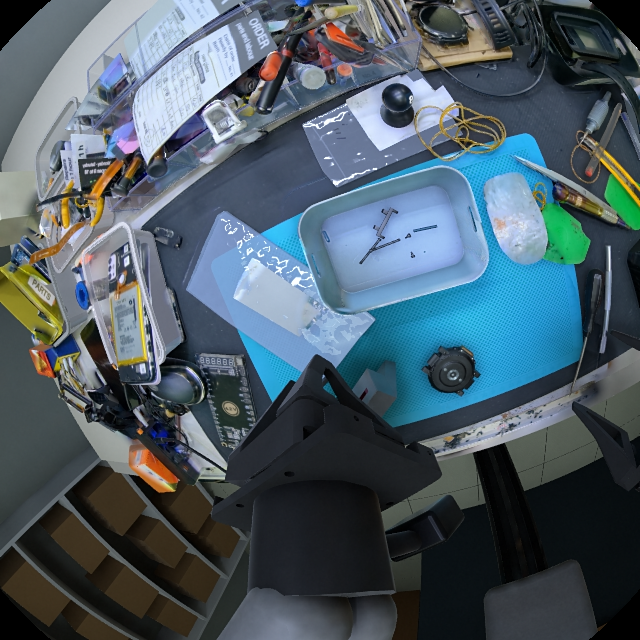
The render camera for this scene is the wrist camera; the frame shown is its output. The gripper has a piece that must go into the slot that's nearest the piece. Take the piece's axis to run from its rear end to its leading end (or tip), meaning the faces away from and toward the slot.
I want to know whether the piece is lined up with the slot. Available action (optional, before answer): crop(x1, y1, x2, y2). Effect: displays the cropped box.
crop(300, 340, 420, 460)
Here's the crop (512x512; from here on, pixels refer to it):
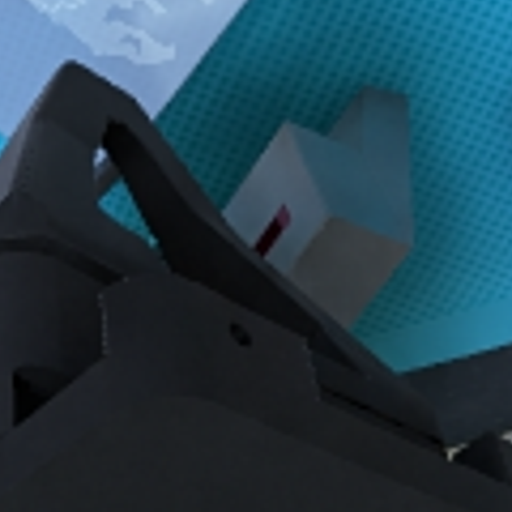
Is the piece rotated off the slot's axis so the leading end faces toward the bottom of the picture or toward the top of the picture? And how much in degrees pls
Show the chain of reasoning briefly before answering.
Leading end at (123, 210)
10 mm back along its center line: (75, 179)
If it were straight, that would be at (70, 189)
The difference has a component of 11.0 px toward the top of the picture
At about 6.07 px/mm, that's 11.0 / 6.07 = 1.8 mm
Its rear end leans asin(1.8 / 10) = 10° that way, so its leading end points toward the bottom of the picture
Answer: 10° down
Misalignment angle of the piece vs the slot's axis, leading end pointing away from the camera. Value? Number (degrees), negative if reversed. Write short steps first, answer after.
Leading end at (123, 210)
10 mm back along its center line: (75, 179)
If it were straight, that would be at (70, 189)
The difference has a component of 0.2 px further from the camera
At about 2.03 px/mm, that's 0.2 / 2.03 = 0.1 mm
Its rear end leans asin(0.1 / 10) = 1° that way, so its leading end points nearer to the camera
Answer: -1
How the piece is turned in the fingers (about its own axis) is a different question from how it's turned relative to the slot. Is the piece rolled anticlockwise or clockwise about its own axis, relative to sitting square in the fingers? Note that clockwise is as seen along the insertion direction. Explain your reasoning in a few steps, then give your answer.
Across its leading end, its midline runs from (88, 247) to (159, 171)
Square in the fingers, that would run from (88, 244) to (159, 174)
So it's rolled about 5° anticlockwise
Answer: anticlockwise
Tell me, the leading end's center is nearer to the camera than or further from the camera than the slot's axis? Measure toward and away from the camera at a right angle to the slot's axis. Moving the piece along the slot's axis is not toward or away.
nearer
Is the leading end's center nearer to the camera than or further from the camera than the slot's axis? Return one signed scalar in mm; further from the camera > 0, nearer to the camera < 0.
-15.6
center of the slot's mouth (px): (240, 277)
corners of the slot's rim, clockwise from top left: (276, 215), (282, 230), (204, 336), (200, 320)
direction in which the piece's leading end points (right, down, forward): [0.79, 0.57, 0.20]
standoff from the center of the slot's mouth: 33.3 mm
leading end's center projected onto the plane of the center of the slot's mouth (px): (286, 272)
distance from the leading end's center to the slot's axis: 16.0 mm
